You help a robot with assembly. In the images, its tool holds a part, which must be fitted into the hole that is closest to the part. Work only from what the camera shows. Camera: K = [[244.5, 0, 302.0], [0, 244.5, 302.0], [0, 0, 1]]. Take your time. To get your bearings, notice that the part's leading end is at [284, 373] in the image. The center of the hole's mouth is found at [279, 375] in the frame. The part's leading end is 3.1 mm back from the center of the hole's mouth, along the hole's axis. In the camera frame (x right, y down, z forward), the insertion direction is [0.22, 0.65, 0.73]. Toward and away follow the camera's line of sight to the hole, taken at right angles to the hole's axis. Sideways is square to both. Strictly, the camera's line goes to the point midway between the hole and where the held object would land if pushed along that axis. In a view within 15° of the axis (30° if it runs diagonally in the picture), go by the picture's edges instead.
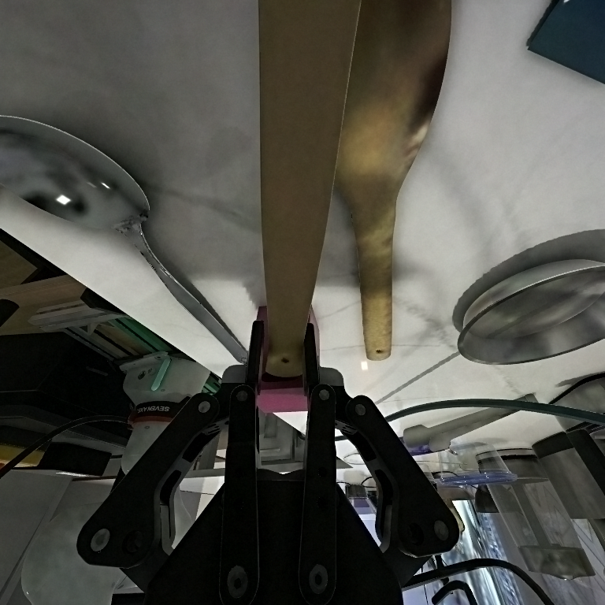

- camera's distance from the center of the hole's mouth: 18.3 cm
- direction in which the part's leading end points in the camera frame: [-0.09, 0.65, 0.75]
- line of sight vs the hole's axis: 31 degrees
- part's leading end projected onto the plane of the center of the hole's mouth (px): [285, 375]
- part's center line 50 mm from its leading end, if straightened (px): [259, 333]

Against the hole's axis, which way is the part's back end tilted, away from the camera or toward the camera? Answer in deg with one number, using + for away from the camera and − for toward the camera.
-10

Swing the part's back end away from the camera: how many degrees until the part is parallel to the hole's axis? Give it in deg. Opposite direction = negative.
+10

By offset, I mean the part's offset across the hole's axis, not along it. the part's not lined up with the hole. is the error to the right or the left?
to the right

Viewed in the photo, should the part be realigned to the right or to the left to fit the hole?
Left

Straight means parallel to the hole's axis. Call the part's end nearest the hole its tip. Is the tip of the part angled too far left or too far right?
Too far left
